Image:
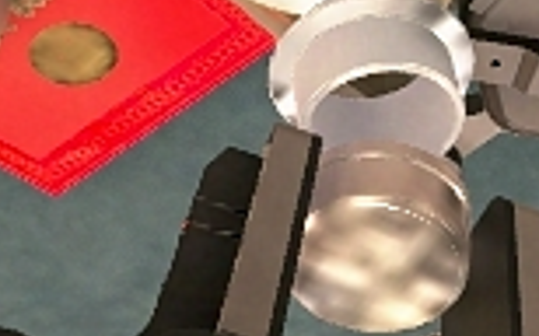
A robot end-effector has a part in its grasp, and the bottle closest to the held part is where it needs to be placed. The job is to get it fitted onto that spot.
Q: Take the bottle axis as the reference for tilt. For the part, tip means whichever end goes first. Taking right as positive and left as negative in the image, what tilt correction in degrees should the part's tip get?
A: -9°
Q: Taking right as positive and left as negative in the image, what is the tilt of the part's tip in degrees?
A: 9°
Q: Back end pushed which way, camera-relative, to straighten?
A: Away from the camera.
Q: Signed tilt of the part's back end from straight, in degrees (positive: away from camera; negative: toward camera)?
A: -11°
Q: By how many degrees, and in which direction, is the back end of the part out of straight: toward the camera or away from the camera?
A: 11°, toward the camera
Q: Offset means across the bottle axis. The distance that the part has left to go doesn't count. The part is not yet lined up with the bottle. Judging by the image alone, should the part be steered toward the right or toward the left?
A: Toward the right
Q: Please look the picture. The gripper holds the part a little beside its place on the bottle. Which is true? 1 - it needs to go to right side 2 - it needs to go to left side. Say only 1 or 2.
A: 1
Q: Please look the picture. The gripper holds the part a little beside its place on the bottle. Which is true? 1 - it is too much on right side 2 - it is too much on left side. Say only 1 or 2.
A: 2
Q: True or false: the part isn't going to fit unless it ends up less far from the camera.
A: True
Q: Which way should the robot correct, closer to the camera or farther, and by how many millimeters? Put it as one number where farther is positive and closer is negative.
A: -12.6 mm
